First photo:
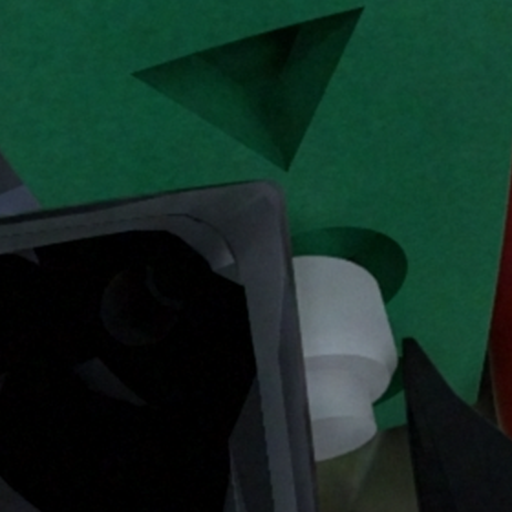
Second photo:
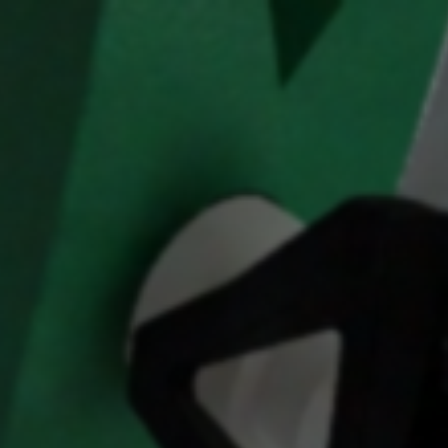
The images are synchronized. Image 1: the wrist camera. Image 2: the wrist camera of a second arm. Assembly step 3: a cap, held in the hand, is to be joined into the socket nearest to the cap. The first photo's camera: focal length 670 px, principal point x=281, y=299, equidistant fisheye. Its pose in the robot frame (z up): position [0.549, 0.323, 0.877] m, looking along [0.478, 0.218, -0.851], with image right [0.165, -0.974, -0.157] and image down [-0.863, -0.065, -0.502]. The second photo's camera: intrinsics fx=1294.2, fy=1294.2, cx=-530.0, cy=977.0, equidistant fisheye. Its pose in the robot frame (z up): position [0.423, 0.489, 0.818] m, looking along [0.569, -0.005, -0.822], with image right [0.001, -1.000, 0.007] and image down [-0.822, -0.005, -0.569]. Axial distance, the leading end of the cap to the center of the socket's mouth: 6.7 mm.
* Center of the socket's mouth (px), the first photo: x=320, y=287
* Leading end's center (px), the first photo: x=290, y=314
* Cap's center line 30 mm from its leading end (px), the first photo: x=315, y=428
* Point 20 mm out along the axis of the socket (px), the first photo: x=339, y=357
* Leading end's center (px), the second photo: x=216, y=309
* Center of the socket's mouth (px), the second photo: x=217, y=302
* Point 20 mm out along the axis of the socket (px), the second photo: x=292, y=357
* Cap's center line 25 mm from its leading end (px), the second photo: x=313, y=384
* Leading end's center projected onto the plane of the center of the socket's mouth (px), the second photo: x=191, y=291
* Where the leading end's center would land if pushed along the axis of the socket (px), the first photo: x=285, y=291

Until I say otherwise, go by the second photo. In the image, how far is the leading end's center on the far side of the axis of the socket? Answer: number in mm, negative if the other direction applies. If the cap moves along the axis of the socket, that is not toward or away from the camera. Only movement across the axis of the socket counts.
-9.0

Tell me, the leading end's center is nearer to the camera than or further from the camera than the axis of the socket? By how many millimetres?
Nearer, 9.0 mm
